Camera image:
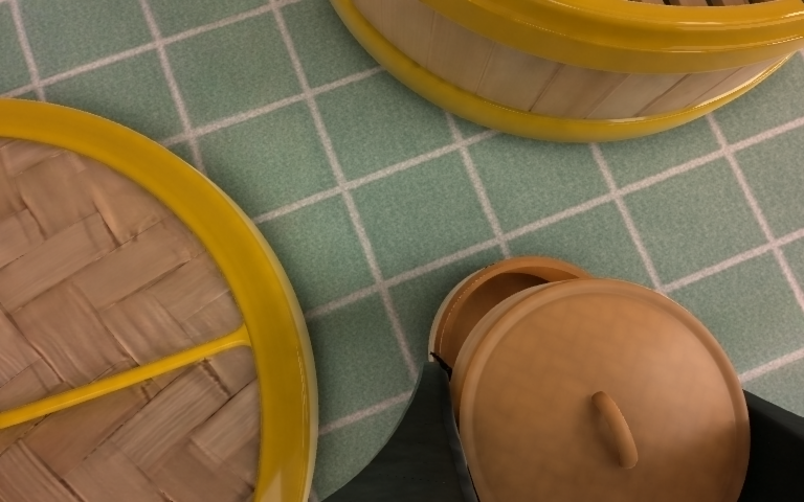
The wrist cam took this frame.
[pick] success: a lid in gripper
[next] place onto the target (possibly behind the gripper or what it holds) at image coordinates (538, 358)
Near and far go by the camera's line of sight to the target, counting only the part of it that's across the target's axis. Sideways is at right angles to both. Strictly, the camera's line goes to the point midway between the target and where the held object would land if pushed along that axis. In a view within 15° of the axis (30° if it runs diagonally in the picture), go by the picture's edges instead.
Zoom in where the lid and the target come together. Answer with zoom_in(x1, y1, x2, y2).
zoom_in(354, 52, 804, 502)
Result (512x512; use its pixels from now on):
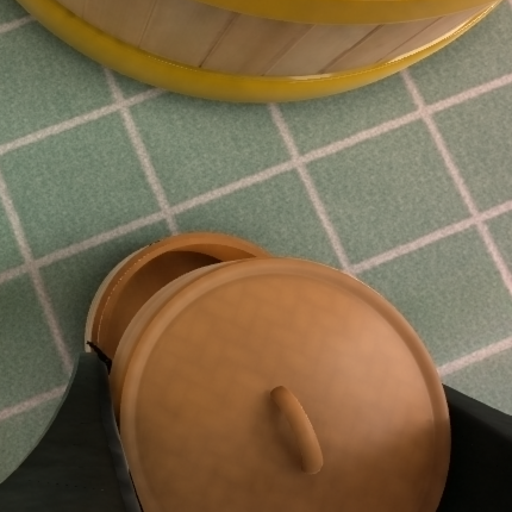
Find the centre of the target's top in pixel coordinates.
[210, 349]
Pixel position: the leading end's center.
[248, 402]
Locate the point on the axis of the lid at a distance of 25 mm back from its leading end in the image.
[305, 435]
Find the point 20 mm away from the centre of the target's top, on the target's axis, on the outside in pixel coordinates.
[239, 359]
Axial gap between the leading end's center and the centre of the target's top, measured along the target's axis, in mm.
19.3 mm
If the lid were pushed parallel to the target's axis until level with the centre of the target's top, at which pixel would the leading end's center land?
[218, 385]
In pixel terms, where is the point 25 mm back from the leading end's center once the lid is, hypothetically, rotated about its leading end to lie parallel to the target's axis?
[307, 434]
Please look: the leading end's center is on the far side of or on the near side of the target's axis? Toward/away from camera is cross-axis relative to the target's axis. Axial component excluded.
Far side
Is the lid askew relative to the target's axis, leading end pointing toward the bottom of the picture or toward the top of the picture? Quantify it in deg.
Up, 1°
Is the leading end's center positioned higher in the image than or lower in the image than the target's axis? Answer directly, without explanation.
Lower
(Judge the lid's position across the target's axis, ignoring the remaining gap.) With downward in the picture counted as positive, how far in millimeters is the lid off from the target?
+7.7 mm
